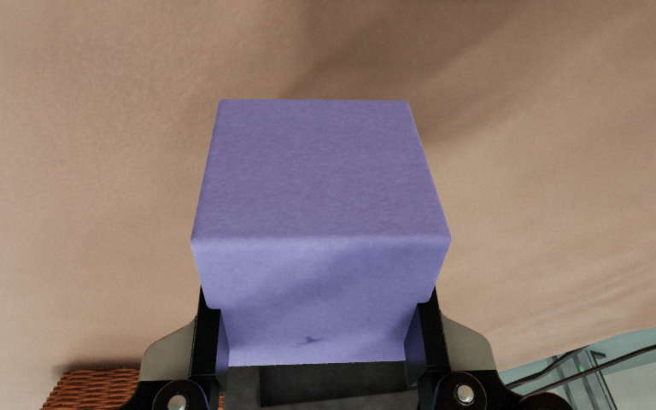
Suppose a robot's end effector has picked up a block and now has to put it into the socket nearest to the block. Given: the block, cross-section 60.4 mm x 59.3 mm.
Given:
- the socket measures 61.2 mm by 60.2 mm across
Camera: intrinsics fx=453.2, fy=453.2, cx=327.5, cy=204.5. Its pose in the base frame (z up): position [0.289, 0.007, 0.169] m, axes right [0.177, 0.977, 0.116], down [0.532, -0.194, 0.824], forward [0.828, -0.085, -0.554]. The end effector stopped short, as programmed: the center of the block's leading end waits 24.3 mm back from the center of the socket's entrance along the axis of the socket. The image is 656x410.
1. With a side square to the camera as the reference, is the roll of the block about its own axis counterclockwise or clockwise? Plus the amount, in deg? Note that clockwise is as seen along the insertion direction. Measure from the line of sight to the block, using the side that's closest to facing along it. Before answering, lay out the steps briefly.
Across its leading end, its midline runs from (230, 290) to (394, 286)
Square to the camera, that would run from (231, 285) to (394, 291)
So it's rolled about 4° counterclockwise
Answer: counterclockwise, 4 degrees

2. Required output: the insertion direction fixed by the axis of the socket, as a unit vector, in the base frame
[0.98, -0.22, 0.00]

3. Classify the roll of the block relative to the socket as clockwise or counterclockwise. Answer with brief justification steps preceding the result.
Across its leading end, its midline runs from (230, 290) to (394, 286)
Matched to the socket, that would run from (230, 294) to (393, 282)
So it's rolled about 4° clockwise
Answer: clockwise

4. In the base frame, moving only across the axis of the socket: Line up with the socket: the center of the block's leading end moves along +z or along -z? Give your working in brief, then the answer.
Move right ≈ 7.3 mm, along [0.21, 0.96, 0.18]
Move farther from the camera ≈ -2.8 mm, along [0.04, 0.18, -0.98]
z: 7.3 × 0.18 + -2.8 × -0.98 = 4.1 mm
Answer: +z

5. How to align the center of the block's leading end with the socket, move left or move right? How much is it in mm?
right, 7.3 mm

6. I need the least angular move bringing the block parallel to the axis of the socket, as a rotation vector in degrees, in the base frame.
[2, 10, 2]

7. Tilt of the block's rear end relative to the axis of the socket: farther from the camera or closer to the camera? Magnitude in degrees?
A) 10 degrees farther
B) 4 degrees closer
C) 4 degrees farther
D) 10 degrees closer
A

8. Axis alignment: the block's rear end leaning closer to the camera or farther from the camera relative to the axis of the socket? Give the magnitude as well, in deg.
farther, 10 degrees

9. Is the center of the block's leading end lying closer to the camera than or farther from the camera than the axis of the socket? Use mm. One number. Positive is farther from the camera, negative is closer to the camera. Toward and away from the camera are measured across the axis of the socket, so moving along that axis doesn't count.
2.8

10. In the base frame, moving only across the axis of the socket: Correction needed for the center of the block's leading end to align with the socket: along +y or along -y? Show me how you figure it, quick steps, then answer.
Move right ≈ 7.3 mm, along [0.21, 0.96, 0.18]
Move farther from the camera ≈ -2.8 mm, along [0.04, 0.18, -0.98]
y: 7.3 × 0.96 + -2.8 × 0.18 = 6.5 mm
Answer: +y
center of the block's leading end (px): (313, 288)
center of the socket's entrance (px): (330, 320)
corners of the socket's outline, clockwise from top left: (253, 260), (389, 249), (419, 389), (256, 407)
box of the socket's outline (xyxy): [253, 249, 419, 407]
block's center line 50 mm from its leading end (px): (317, 190)
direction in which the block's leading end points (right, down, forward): [-0.04, 0.70, 0.71]
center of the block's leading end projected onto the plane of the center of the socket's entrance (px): (312, 312)
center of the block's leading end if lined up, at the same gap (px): (332, 297)
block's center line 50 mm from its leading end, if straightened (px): (316, 214)
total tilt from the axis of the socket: 10 degrees
